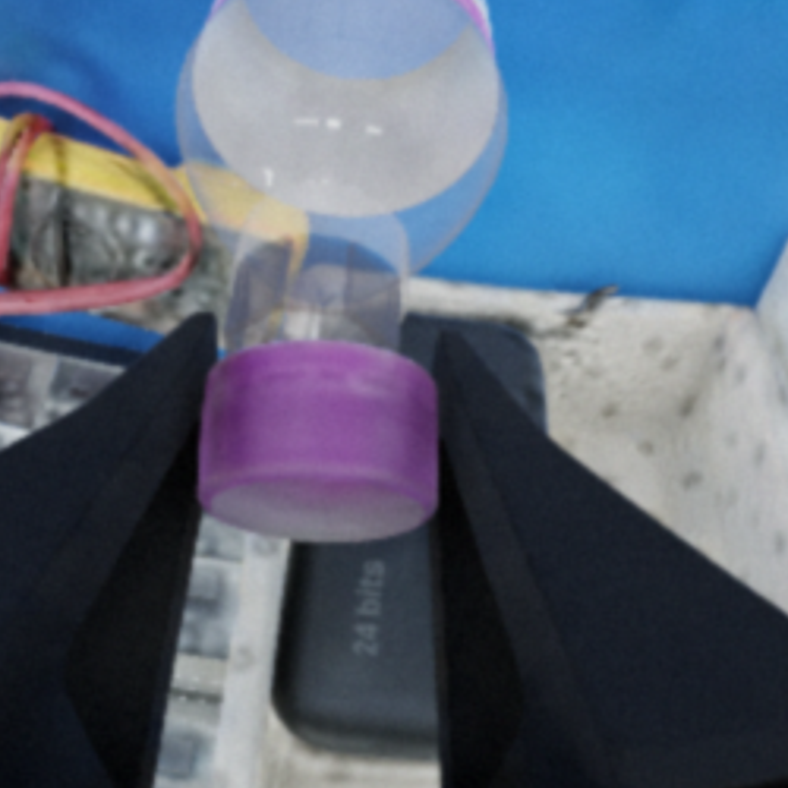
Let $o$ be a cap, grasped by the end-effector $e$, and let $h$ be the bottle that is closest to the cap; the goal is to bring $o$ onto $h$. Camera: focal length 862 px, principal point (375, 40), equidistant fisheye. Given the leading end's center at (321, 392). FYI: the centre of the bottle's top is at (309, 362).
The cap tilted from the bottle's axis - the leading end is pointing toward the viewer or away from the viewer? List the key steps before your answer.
If it were straight, the cap would be seen about 54° from end-on
It's seen about 65° from end-on
Its tail end leans 65 - 54 = 11° away from the viewer, so its leading end points toward the viewer
Answer: toward

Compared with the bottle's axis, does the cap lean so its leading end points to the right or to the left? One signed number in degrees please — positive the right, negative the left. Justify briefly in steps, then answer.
Leading end at (321, 392)
10 mm back along its center line: (318, 462)
If it were straight, that would be at (314, 456)
The difference has a component of 5.3 px to the right
At about 8.11 px/mm, that's 5.3 / 8.11 = 0.7 mm
Its tail end leans asin(0.7 / 10) = 4° that way, so its leading end points to the left
Answer: -4

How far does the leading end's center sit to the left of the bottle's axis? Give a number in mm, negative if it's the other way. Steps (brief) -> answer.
Leading end at (321, 392), bottle at (309, 362)
Gap along the axis ≈ 5.2 mm
Pushed straight on, it lands at (324, 362)
Its miss has a component of 14.3 px to the right
Scale that way ≈ 7.45 px/mm
Offset = 14.3 / 7.45 = 1.9 mm
Answer: -1.9
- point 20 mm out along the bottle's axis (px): (294, 488)
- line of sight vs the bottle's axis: 52 deg
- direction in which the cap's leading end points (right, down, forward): [0.00, -0.66, 0.75]
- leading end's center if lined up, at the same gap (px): (306, 392)
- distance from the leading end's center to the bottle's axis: 2.0 mm
